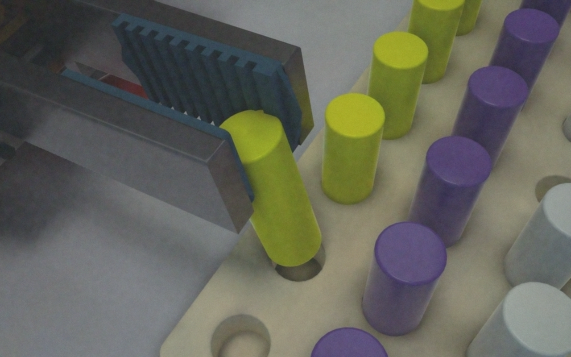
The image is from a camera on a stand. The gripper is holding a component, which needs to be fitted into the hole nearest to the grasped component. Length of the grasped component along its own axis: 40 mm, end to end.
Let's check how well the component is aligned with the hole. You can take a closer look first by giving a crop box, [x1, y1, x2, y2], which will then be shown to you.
[190, 50, 410, 270]
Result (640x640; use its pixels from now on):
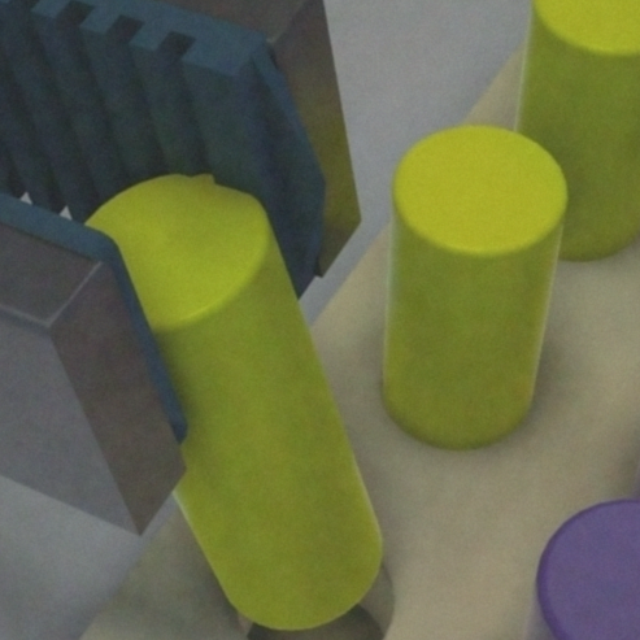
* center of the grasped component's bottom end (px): (301, 558)
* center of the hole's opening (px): (314, 598)
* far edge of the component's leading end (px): (301, 489)
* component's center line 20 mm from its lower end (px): (241, 422)
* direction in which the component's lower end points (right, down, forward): [0.24, 0.61, 0.76]
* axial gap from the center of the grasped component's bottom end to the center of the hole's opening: 5.4 mm
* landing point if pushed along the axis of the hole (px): (302, 588)
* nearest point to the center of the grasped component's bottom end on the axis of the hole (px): (314, 569)
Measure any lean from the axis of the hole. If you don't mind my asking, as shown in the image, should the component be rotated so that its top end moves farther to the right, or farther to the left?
Its top end should move 12° farther to the right.
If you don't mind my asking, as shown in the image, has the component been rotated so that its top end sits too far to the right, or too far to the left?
Its top end sits 12° too far to the left.
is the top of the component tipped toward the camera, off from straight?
no
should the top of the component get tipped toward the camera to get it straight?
yes
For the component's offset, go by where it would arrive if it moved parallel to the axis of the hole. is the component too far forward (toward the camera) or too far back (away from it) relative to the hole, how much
too far back, 1.1 mm
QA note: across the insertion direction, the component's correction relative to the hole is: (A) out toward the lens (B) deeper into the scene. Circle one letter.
A
